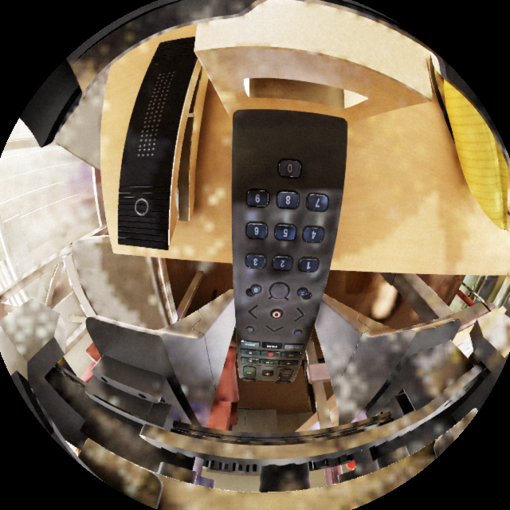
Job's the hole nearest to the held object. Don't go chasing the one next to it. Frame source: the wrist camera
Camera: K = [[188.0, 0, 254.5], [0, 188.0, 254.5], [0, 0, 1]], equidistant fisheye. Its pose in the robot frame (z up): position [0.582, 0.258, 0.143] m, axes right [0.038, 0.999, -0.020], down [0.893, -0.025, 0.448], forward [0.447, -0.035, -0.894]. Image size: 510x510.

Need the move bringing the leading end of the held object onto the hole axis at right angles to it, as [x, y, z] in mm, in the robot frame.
[0.3, 5.7, 2.6]

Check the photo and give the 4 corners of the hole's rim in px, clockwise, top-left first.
[243, 77], [370, 97], [346, 109], [245, 97]

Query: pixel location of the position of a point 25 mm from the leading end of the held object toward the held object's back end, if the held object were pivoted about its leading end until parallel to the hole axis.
[289, 172]

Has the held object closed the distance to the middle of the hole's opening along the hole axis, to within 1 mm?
no

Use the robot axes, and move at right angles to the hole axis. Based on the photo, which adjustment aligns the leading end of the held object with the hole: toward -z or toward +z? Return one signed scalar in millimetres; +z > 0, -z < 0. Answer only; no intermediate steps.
3

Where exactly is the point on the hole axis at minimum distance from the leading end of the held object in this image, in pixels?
[305, 115]

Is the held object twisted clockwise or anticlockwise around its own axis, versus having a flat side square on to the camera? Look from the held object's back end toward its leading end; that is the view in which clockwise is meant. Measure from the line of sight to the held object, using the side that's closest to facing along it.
clockwise

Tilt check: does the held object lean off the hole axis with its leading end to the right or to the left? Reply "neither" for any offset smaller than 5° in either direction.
neither

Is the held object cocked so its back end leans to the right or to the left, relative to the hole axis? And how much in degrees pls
left, 1°

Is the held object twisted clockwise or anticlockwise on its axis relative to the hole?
anticlockwise

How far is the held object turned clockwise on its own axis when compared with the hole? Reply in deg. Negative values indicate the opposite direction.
-6

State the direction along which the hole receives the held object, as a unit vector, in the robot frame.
[-1.00, 0.04, 0.00]

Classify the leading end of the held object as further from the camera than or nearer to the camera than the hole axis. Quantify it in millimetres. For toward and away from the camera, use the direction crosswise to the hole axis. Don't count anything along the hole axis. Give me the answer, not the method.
further, 1 mm

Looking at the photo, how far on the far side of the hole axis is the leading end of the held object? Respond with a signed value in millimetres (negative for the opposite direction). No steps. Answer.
1

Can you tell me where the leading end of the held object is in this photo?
[290, 115]

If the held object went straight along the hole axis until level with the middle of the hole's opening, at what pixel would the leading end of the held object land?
[290, 93]

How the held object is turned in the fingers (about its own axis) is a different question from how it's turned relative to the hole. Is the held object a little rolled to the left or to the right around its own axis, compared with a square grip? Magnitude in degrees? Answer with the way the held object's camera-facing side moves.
left, 4°

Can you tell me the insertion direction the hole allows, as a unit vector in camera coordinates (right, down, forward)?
[0.01, -0.89, -0.45]

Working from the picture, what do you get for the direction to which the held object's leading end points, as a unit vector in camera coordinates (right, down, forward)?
[0.03, -0.90, -0.43]

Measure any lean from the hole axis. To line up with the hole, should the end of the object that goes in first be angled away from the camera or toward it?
toward

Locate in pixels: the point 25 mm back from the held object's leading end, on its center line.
[288, 172]

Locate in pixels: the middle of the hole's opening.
[305, 92]
